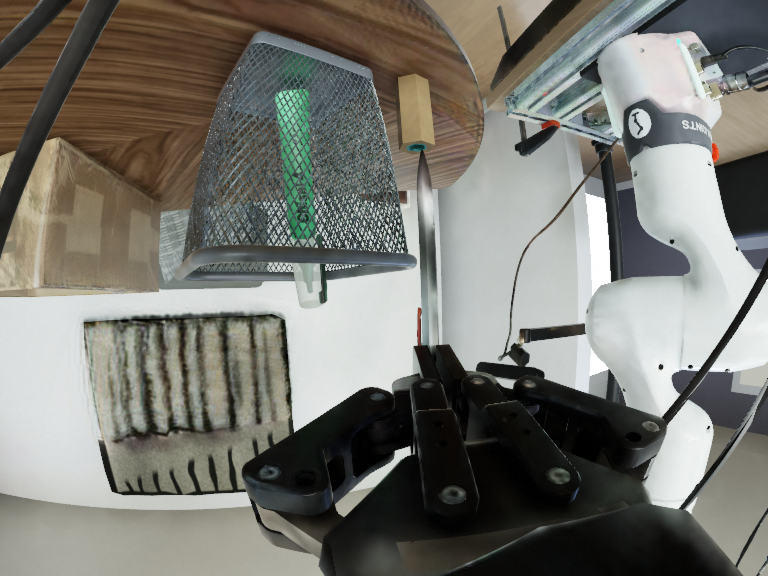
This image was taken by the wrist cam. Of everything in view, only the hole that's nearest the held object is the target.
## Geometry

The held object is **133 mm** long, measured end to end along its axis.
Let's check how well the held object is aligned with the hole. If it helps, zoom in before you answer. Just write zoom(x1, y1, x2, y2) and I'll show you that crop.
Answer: zoom(360, 120, 460, 220)
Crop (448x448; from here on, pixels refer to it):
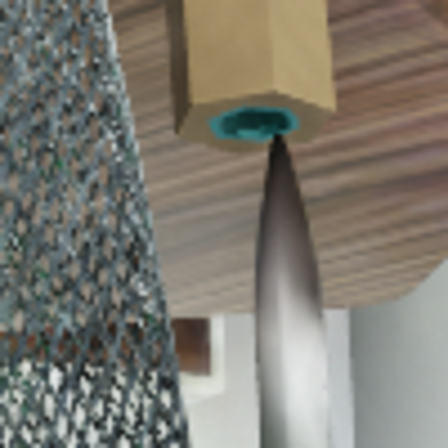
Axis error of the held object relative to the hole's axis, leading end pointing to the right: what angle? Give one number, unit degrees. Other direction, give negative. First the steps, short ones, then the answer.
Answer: Leading end at (278, 136)
30 mm back along its center line: (292, 366)
If it were straight, that would be at (295, 373)
The difference has a component of 2.7 px to the left
At about 8.65 px/mm, that's 2.7 / 8.65 = 0.3 mm
Its tail end leans asin(0.3 / 30) = 1° that way, so its leading end points to the right
So: +1
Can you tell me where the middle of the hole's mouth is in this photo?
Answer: (254, 124)
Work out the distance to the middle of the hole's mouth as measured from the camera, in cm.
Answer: 19.7 cm
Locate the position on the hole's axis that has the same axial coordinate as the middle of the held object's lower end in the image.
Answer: (255, 140)
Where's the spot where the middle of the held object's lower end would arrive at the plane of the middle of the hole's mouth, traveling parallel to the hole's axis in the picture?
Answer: (276, 120)
